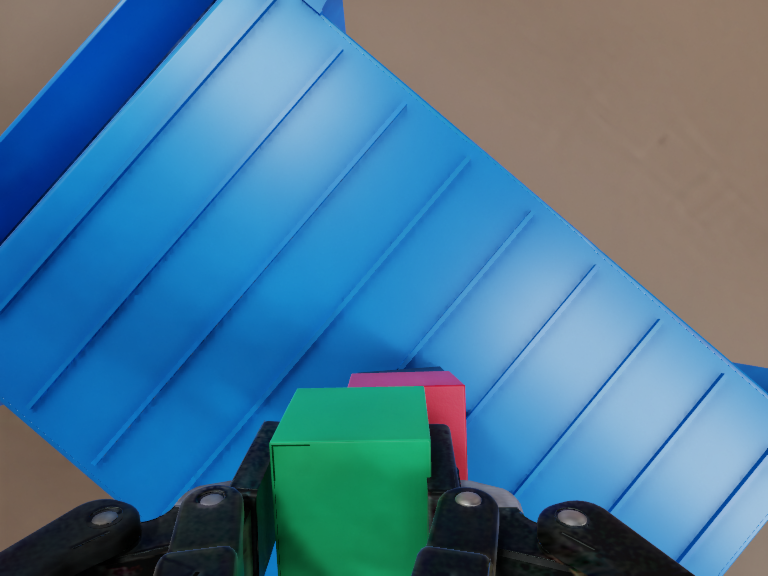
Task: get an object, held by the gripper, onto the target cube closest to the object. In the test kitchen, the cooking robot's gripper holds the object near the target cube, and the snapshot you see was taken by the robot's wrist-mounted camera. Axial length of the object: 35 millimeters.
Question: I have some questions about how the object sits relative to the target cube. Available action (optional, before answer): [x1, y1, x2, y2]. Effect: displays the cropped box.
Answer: [120, 156, 540, 576]
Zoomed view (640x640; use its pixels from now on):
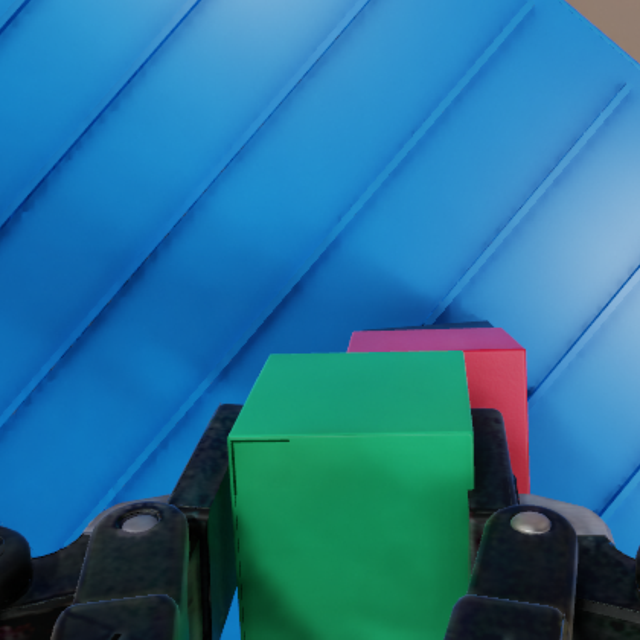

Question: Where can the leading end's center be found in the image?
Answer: (369, 442)

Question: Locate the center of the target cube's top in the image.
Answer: (438, 441)

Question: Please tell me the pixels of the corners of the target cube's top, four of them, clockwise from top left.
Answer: (344, 352), (527, 347), (532, 531), (349, 537)

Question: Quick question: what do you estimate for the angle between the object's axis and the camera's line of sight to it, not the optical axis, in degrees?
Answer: 25°

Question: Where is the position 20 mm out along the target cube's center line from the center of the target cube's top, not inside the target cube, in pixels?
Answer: (445, 470)

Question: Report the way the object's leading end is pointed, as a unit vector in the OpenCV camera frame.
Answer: [0.03, -0.17, 0.99]

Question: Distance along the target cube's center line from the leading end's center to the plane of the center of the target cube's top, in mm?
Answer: Can't tell exactly from nearly end-on: roughly 6 to 25 mm. A look from the side would settle it.

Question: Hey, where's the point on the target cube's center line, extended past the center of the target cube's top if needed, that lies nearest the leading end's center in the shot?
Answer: (441, 453)

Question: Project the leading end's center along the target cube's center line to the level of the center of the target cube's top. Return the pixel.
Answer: (370, 431)

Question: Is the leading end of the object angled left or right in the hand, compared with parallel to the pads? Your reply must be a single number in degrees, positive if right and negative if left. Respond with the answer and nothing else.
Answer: 0

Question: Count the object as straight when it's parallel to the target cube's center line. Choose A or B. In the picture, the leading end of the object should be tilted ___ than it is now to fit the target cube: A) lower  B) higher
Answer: A

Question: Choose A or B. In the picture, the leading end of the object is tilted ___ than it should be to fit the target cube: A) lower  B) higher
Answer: B

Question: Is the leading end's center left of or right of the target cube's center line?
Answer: left

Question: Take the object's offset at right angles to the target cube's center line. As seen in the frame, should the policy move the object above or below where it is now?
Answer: Below

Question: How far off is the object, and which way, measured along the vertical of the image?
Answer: 2.0 mm toward the top

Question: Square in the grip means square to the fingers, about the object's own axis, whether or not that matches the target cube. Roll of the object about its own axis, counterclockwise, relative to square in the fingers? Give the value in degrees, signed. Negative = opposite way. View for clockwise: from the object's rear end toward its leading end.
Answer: 0

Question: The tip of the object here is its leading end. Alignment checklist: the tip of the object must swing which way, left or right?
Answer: left
